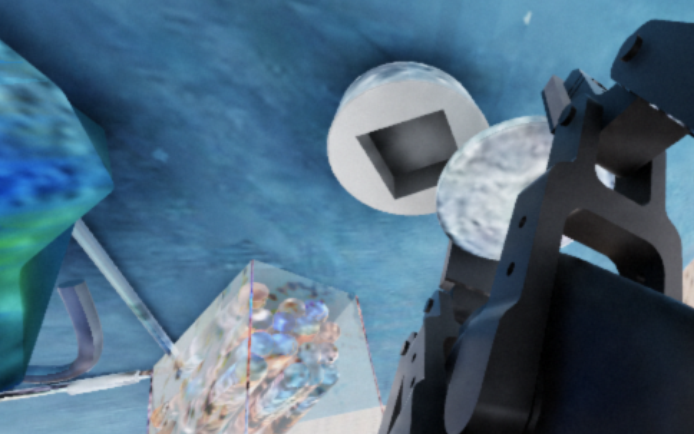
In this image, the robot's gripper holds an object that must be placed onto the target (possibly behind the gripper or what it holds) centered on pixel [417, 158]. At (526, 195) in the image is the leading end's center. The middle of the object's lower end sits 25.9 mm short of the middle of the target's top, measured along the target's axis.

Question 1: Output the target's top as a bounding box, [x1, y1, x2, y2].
[326, 79, 494, 216]

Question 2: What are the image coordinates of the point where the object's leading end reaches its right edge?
(610, 173)

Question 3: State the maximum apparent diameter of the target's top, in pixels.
168 px

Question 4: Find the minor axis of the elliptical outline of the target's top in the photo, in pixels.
137 px

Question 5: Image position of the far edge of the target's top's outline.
(441, 212)

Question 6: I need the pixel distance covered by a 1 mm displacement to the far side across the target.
2.3

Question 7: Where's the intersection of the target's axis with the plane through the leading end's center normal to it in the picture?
(423, 202)

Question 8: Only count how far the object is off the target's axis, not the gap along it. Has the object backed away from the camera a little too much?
Yes

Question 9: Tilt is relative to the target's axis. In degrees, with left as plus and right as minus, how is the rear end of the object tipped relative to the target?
+4°

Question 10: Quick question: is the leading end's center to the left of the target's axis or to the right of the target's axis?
right

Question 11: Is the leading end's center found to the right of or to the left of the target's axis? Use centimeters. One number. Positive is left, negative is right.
-3.4
